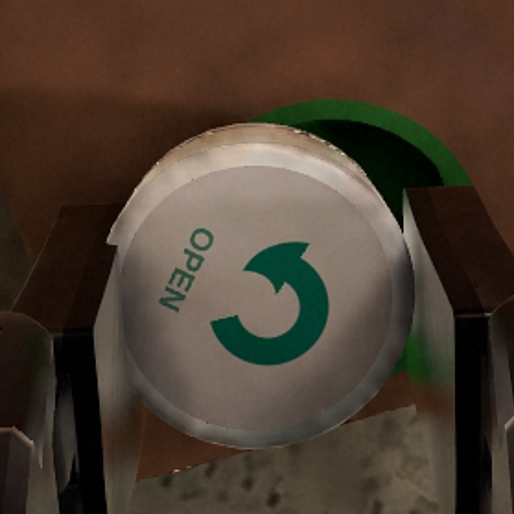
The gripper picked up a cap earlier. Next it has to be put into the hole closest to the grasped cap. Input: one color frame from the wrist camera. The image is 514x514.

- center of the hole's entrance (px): (328, 249)
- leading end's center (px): (255, 257)
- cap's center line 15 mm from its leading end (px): (253, 283)
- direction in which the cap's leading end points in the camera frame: [0.04, -0.17, 0.98]
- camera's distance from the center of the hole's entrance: 14.1 cm
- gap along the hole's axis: 9.6 mm
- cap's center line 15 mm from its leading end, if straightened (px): (254, 299)
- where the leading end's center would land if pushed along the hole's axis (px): (256, 234)
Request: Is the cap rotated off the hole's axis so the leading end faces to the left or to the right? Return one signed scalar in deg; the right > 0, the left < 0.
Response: 0
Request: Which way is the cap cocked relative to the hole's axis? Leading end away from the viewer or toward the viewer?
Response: away
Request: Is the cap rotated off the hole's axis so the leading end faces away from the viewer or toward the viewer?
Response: away
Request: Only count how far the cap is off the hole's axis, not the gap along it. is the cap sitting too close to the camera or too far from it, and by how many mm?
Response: too close to the camera, 2.4 mm
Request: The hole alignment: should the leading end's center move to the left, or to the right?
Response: right
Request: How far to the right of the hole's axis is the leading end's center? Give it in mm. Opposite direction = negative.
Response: -8.5
